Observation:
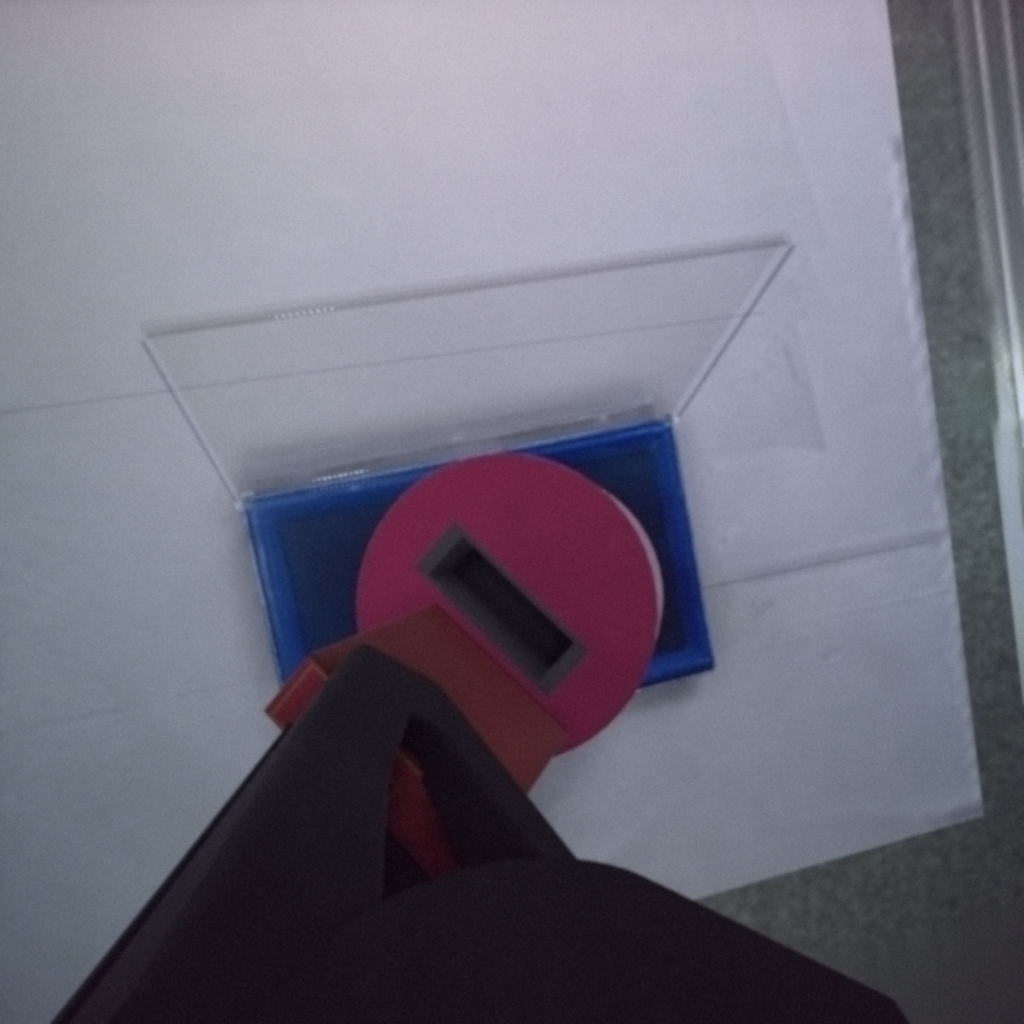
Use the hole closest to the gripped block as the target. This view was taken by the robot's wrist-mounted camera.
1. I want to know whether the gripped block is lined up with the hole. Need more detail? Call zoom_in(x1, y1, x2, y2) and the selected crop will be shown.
zoom_in(310, 510, 770, 970)
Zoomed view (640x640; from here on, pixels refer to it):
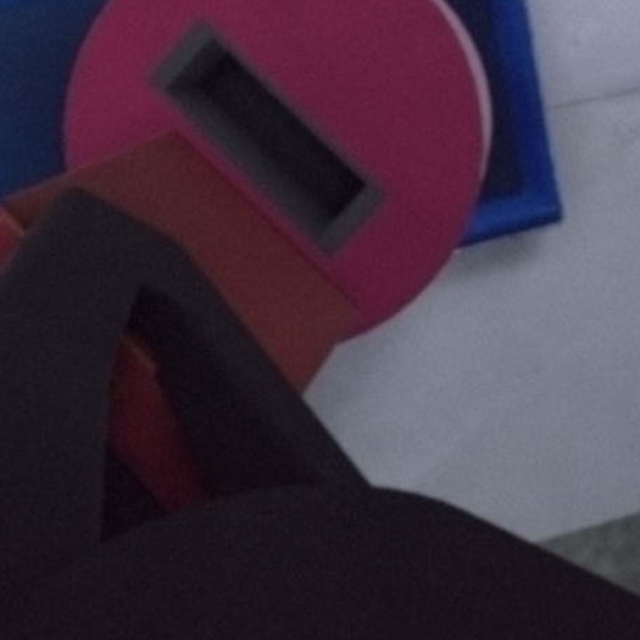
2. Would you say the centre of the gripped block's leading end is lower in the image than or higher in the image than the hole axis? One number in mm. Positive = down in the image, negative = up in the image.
11.3
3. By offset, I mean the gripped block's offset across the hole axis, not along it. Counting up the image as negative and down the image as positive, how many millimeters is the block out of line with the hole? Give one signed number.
+11.3 mm
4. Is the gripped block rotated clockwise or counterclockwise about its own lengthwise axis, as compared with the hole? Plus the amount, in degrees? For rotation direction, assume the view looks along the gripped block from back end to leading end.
0°
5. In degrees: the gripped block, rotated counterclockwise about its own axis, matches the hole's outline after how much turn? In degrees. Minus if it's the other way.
0
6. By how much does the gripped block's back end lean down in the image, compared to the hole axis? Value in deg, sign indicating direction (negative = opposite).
4
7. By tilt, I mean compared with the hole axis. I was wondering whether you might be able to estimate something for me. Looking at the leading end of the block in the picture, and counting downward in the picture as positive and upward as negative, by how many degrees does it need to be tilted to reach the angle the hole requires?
+4°
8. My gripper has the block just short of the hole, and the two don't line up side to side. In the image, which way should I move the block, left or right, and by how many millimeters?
Left, 3.8 mm
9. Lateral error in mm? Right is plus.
3.8 mm
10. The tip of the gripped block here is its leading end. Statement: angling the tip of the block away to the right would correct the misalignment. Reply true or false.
false
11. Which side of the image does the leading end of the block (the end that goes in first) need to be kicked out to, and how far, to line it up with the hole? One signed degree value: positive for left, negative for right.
4°
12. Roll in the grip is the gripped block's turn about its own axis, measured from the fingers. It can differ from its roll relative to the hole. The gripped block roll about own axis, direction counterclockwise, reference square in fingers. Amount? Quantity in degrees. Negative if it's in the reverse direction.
1
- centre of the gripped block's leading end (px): [242, 244]
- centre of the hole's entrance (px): [264, 135]
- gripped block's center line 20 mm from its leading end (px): [184, 291]
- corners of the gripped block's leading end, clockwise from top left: [177, 127], [362, 307], [308, 364], [129, 185]
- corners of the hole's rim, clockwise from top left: [212, 35], [367, 184], [317, 238], [165, 88]
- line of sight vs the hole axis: 14°
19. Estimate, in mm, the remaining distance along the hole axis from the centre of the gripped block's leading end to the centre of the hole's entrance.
Hard to tell from nearly end-on: probably 23 to 41 mm. A side view would help.
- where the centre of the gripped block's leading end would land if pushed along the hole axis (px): [288, 211]
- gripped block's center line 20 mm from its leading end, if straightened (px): [195, 277]
